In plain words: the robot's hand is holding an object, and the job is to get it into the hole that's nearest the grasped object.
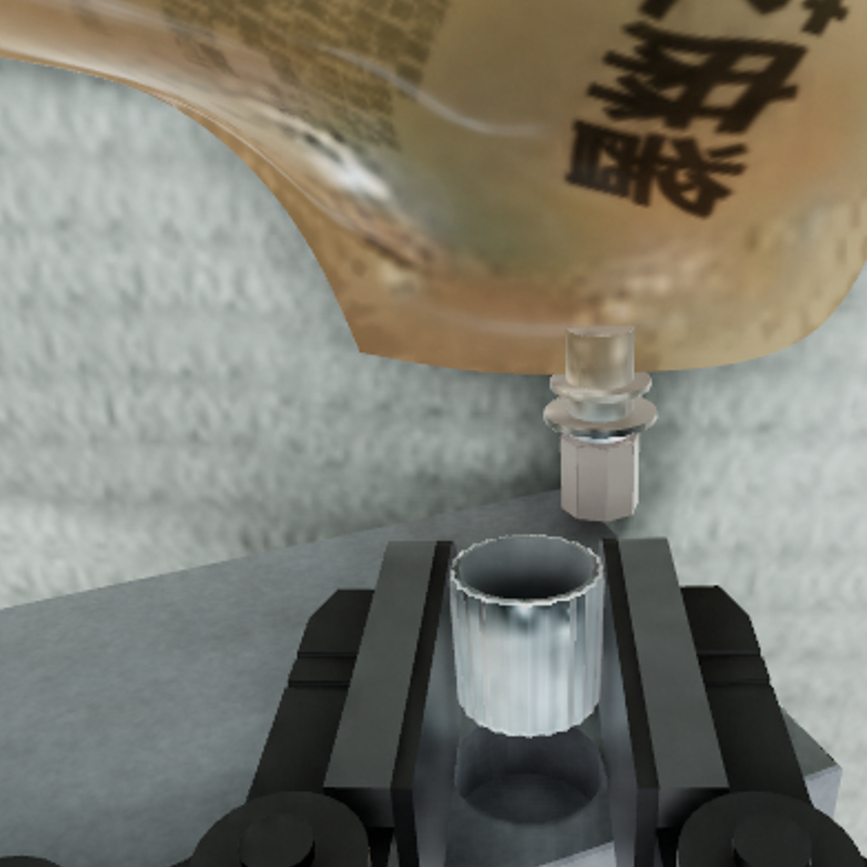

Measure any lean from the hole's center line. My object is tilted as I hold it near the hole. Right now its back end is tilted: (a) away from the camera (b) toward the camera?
a
